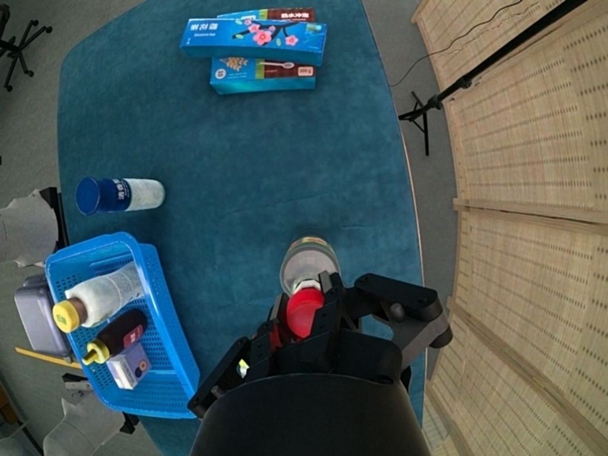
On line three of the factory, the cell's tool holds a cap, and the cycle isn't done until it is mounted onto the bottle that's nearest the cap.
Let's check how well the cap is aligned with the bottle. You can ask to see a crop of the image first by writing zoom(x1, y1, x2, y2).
zoom(250, 250, 350, 350)
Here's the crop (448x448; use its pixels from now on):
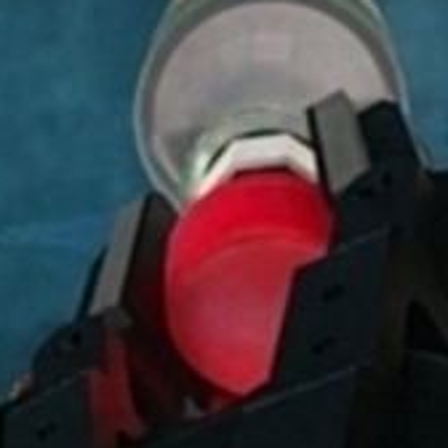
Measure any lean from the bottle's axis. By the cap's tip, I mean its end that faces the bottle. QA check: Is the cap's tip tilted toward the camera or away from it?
The tip is tilted 6° toward the camera.
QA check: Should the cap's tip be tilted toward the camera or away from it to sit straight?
The tip should be tilted 6° away from the camera.
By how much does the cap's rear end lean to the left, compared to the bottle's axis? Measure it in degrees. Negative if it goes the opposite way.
-1
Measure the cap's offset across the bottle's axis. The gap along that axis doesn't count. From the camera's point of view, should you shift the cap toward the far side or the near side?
The far side
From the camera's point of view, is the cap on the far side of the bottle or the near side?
The near side
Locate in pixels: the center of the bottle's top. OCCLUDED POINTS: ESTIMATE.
(268, 222)
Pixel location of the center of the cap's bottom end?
(269, 263)
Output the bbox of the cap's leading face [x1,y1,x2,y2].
[167, 172, 371, 348]
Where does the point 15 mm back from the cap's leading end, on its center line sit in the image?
(270, 315)
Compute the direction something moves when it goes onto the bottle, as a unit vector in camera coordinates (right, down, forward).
[0.03, -0.12, 0.99]
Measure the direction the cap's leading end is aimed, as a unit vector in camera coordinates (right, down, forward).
[0.01, -0.22, 0.98]
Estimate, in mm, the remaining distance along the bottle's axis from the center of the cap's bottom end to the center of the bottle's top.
28.9 mm
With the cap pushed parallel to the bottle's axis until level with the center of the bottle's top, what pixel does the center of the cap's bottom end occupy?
(270, 196)
